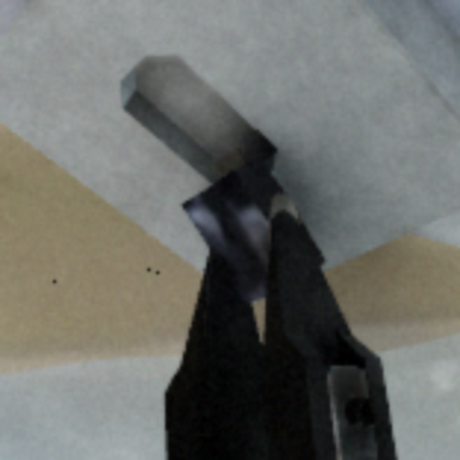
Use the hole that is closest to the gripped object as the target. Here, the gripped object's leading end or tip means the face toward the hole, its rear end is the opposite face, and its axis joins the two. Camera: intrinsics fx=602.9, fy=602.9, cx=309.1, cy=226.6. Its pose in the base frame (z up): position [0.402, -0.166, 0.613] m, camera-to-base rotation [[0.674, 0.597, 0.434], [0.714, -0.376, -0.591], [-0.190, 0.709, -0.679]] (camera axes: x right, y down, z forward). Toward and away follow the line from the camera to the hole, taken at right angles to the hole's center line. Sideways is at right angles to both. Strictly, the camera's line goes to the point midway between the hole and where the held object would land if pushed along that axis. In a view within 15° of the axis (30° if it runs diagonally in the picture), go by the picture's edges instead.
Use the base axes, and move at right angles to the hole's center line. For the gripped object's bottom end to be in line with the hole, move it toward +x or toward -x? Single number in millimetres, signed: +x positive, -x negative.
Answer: -24.2
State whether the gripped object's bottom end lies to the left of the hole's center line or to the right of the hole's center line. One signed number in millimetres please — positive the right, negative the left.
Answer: 22.2
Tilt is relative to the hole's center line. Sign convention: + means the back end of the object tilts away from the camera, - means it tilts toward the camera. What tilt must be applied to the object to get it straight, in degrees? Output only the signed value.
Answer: +7
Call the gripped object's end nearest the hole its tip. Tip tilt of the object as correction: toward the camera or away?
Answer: As correction, the tip should be tilted 7° toward the camera.
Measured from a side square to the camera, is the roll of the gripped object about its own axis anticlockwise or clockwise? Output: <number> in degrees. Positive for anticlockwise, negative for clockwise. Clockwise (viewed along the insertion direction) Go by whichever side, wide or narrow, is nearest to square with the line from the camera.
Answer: -7
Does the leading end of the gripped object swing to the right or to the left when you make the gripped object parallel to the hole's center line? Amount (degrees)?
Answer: 24 degrees left
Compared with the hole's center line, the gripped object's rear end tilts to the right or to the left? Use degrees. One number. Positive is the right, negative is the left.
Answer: -24
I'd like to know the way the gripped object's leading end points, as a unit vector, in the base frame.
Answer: [0.41, 0.07, -0.91]
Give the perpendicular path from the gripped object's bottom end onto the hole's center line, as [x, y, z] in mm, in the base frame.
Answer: [-24.2, -0.5, 0.0]
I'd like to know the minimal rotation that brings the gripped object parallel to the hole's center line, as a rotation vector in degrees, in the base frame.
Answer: [-4, 24, 0]
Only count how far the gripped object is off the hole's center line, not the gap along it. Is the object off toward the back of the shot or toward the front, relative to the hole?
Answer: Toward the back
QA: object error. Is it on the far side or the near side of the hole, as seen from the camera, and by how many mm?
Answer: Far side, 9.8 mm
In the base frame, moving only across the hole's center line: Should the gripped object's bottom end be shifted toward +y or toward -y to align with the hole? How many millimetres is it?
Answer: 0.5 mm -y
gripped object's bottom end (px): (273, 216)
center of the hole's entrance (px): (199, 128)
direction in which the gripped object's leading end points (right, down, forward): [0.50, -0.42, 0.76]
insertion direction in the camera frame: [0.19, -0.71, 0.68]
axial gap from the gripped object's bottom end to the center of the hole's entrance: 6.4 mm
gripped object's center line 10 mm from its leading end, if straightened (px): (262, 249)
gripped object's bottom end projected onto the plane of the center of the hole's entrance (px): (279, 197)
